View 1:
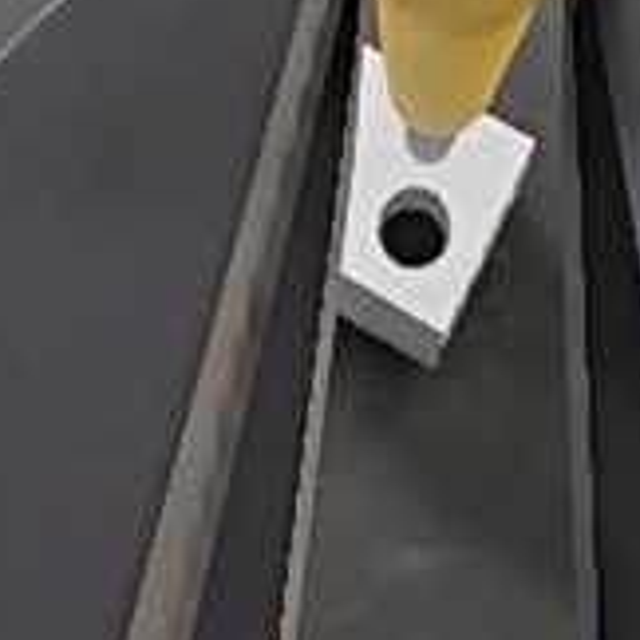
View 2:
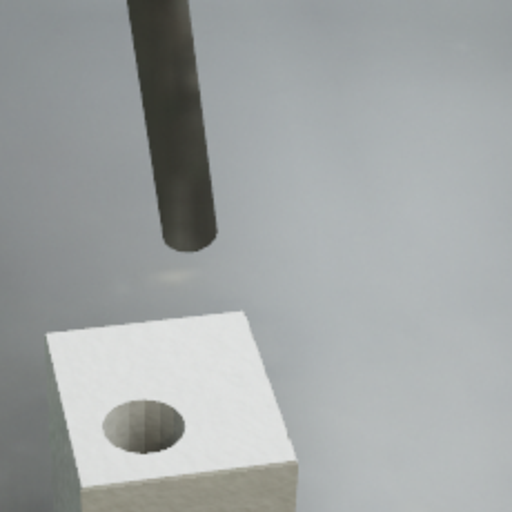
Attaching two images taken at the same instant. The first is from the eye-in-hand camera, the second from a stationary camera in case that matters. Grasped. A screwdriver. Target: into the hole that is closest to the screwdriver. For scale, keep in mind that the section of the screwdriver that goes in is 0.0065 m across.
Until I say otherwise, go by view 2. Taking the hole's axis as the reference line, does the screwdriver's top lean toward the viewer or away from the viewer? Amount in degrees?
Toward, 4°
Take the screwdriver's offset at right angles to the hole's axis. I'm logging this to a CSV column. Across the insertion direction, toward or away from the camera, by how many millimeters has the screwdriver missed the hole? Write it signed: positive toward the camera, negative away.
-3.3
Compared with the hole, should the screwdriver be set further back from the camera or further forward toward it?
Further forward
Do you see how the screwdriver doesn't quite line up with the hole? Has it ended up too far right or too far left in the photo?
It's ended up too far right.
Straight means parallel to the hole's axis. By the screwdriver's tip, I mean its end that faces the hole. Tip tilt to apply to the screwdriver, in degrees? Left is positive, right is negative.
+7°
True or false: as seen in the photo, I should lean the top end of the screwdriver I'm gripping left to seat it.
False
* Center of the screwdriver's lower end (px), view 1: [429, 137]
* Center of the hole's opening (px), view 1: [414, 227]
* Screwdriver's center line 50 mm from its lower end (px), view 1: [434, 111]
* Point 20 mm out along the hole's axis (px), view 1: [419, 201]
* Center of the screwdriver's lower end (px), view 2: [190, 238]
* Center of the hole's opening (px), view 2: [143, 426]
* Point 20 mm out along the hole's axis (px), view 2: [142, 300]
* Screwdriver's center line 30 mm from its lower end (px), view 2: [160, 21]
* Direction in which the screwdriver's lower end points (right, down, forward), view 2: [0.11, 0.67, 0.73]
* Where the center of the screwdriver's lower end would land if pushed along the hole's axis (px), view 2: [188, 409]
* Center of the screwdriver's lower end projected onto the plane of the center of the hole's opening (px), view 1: [422, 176]
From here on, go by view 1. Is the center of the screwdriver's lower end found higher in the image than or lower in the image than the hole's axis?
Higher
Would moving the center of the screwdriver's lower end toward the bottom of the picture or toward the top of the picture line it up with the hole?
Down
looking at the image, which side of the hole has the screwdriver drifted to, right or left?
right
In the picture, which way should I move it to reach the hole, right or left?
left
